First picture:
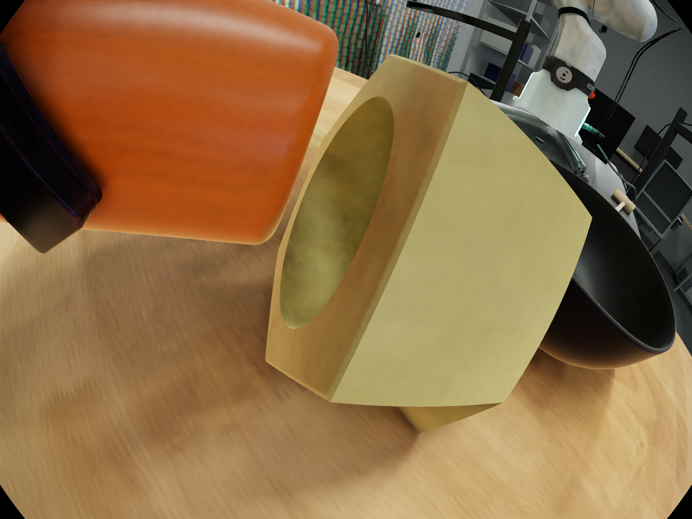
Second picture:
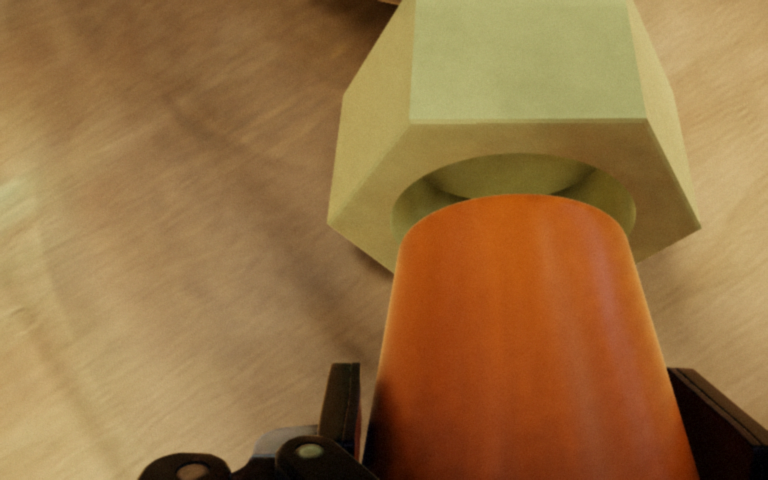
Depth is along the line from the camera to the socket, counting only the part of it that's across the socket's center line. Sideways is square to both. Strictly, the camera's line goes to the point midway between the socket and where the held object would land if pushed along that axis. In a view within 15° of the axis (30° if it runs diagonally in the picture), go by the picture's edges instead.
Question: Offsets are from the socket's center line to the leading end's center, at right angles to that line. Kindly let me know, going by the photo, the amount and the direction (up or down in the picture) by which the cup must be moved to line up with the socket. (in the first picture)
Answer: Down, 14.8 mm
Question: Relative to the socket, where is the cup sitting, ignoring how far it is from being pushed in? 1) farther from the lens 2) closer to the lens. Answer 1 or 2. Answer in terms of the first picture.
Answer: 2
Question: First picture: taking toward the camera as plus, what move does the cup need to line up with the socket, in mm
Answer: -5.3 mm
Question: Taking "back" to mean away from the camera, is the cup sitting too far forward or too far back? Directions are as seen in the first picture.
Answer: too far forward
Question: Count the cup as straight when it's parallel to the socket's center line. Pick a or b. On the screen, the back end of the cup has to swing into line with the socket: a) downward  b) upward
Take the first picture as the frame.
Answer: b
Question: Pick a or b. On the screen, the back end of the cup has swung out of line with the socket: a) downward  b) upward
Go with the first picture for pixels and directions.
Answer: a
